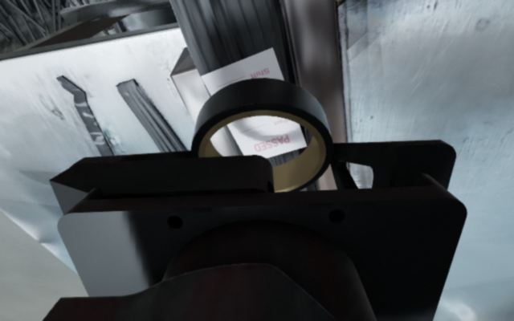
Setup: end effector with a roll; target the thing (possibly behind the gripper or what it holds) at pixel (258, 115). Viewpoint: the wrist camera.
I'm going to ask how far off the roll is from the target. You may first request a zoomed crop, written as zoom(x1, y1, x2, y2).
zoom(120, 0, 390, 270)
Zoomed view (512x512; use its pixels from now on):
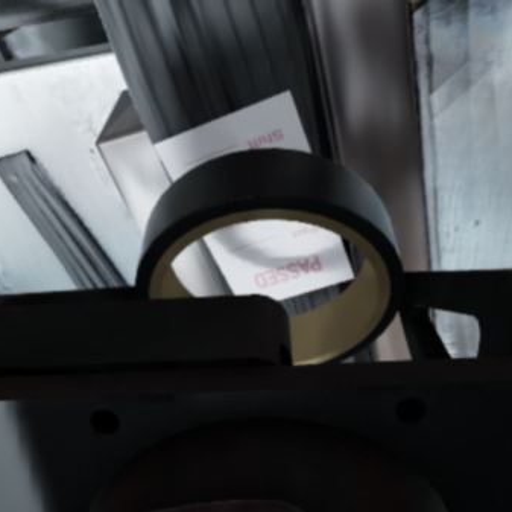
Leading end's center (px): [268, 255]
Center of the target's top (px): [262, 218]
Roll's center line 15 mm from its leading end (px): [269, 287]
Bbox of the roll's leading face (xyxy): [144, 147, 391, 330]
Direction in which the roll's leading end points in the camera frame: [-0.01, -0.75, 0.66]
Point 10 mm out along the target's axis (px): [262, 231]
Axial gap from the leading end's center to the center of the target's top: 43.3 mm
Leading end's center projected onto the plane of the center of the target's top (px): [267, 195]
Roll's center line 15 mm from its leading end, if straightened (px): [268, 282]
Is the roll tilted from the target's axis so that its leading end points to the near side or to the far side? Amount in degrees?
Near side, 9°
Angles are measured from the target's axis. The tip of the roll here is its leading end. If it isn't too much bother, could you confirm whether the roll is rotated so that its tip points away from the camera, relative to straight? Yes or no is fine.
No
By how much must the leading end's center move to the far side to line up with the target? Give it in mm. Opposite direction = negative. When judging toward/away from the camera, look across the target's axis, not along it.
10.6
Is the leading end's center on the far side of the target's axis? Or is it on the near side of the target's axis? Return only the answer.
Near side
